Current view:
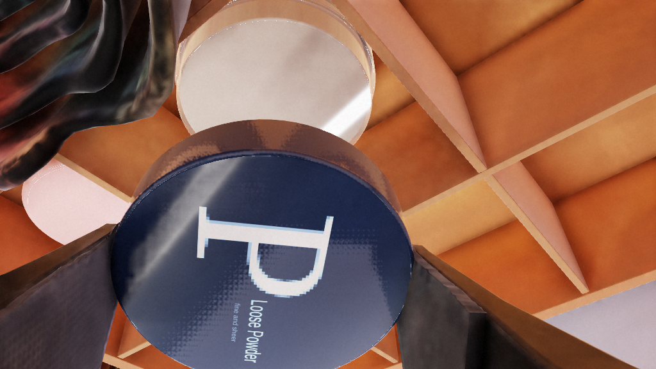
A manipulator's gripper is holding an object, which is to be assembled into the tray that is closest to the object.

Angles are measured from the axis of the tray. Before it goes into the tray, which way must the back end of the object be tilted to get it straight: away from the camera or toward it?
The back end must be tilted 15° away from the camera.
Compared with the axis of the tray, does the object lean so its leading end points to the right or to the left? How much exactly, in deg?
1° right
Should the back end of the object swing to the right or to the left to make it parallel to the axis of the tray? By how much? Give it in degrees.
1° right
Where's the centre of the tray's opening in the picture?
[274, 163]
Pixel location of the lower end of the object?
[268, 243]
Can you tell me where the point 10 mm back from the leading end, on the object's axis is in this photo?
[266, 271]
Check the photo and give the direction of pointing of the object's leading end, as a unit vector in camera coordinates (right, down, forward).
[-0.05, -0.52, 0.85]
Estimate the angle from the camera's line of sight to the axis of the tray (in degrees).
44
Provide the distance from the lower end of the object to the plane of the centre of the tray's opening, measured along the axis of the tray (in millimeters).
27
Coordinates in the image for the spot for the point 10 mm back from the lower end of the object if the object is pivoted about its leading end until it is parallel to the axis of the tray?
[266, 279]
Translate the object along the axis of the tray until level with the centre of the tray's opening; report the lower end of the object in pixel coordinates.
[271, 162]
